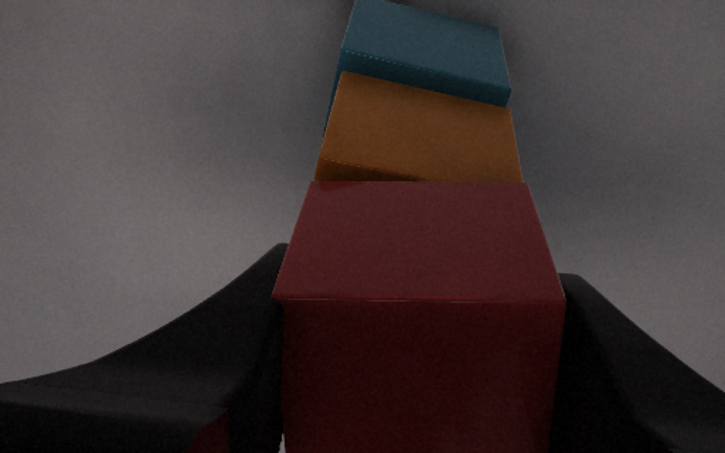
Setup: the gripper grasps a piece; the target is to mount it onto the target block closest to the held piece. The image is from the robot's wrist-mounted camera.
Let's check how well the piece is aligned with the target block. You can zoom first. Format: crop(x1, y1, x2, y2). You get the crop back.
crop(190, 13, 630, 453)
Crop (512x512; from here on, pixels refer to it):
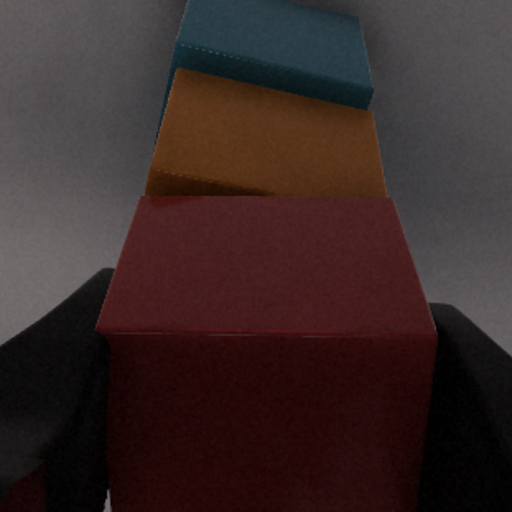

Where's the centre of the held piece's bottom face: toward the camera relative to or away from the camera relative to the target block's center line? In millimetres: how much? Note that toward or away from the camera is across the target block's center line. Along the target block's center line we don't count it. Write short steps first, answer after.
Leading end at (263, 304), target block at (243, 288)
Gap along the axis ≈ 4.8 mm
Pushed straight on, it lands at (263, 287)
Its miss has a component of 2.5 px toward the camera
Scale that way ≈ 4.6 px/mm
Offset = 2.5 / 4.6 = 0.5 mm
=> Toward, 0.5 mm

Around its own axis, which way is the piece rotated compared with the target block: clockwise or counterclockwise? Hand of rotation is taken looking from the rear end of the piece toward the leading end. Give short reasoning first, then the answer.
Across its leading end, its midline runs from (144, 302) to (383, 306)
Matched to the target block, that would run from (146, 278) to (378, 330)
So it's rolled about 14° counterclockwise
=> Counterclockwise

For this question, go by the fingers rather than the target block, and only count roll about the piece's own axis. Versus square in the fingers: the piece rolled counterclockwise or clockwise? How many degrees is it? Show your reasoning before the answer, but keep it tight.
Across its leading end, its midline runs from (144, 302) to (383, 306)
Square in the fingers, that would run from (144, 290) to (382, 318)
So it's rolled about 6° counterclockwise
=> Counterclockwise, 6 degrees

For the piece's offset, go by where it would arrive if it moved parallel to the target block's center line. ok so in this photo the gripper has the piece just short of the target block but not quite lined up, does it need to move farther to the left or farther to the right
farther to the left

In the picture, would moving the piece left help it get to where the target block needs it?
Yes

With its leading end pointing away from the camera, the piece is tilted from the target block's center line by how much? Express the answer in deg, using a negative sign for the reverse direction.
8

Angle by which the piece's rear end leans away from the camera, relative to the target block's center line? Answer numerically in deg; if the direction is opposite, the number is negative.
-8

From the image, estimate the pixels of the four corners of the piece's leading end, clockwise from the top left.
(138, 193), (394, 195), (375, 405), (150, 399)

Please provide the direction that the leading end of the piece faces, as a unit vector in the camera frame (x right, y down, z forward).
[0.07, -0.45, 0.89]
